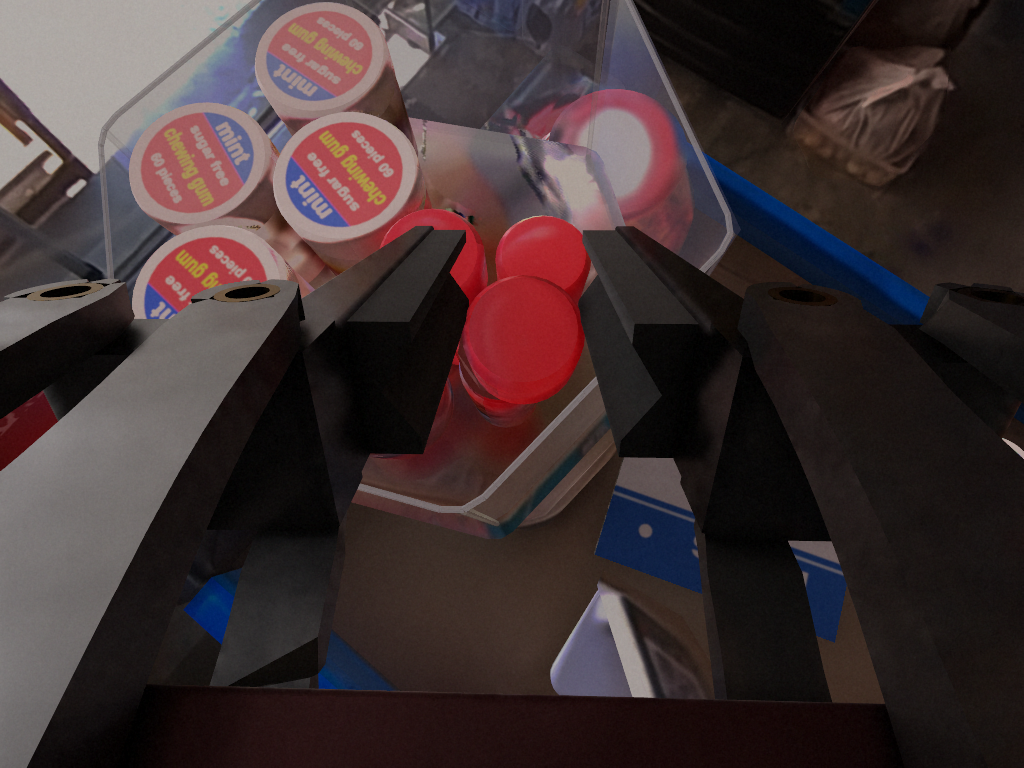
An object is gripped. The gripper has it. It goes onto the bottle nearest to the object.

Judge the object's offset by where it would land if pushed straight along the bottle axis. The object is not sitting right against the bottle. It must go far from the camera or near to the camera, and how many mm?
Far from the camera, by 5 mm.
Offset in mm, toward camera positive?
5 mm
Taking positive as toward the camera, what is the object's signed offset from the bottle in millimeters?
+5 mm
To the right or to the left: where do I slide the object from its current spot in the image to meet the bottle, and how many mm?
To the left, 7 mm
